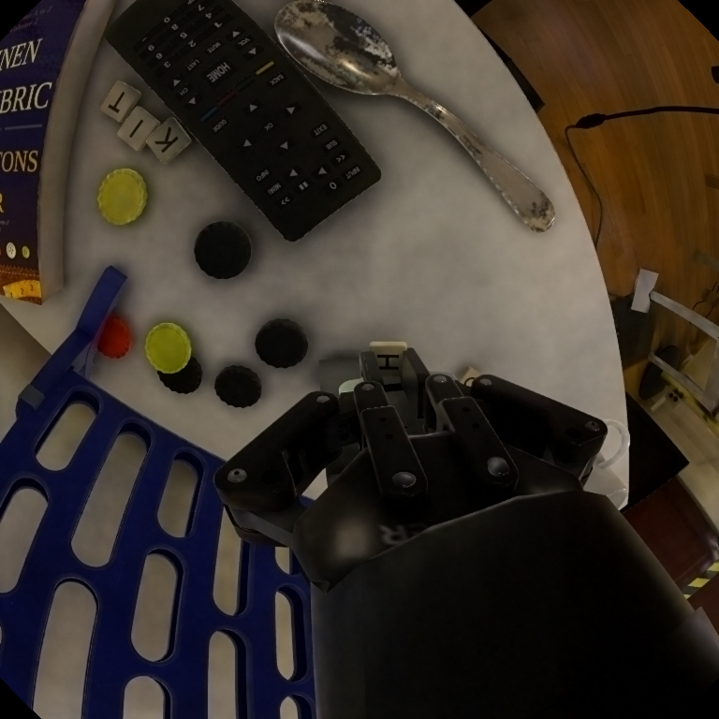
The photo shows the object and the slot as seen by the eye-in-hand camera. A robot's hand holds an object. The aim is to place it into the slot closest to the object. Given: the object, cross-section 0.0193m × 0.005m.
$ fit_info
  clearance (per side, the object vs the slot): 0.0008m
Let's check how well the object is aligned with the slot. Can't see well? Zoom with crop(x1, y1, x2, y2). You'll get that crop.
crop(330, 330, 430, 430)
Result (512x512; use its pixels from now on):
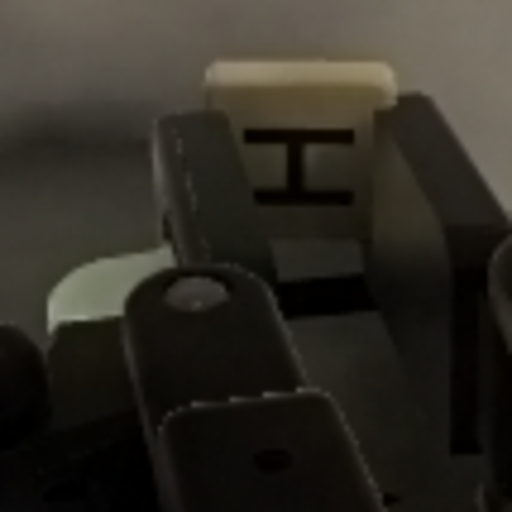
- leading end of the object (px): (297, 232)
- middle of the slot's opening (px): (301, 298)
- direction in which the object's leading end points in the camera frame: [0.03, 0.87, 0.49]
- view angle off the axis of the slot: 52.3°
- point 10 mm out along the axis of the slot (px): (304, 224)
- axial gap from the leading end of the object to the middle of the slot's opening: 10.1 mm
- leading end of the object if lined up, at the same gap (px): (304, 223)
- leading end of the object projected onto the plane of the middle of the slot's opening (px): (294, 307)

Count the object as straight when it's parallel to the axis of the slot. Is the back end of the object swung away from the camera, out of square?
Yes

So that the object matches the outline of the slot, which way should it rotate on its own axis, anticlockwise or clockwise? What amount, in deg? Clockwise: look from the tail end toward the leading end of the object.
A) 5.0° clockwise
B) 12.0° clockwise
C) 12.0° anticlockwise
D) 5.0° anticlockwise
C

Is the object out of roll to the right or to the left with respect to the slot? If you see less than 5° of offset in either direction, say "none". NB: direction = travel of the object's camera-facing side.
left

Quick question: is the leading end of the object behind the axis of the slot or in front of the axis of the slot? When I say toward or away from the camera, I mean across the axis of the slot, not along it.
in front

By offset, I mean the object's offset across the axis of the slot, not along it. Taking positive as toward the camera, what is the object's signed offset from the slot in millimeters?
+1.7 mm

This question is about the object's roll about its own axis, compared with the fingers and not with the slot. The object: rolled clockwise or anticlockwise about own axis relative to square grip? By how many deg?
clockwise, 10.4°

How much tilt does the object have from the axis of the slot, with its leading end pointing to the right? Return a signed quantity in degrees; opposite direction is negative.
1.3
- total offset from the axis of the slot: 1.8 mm
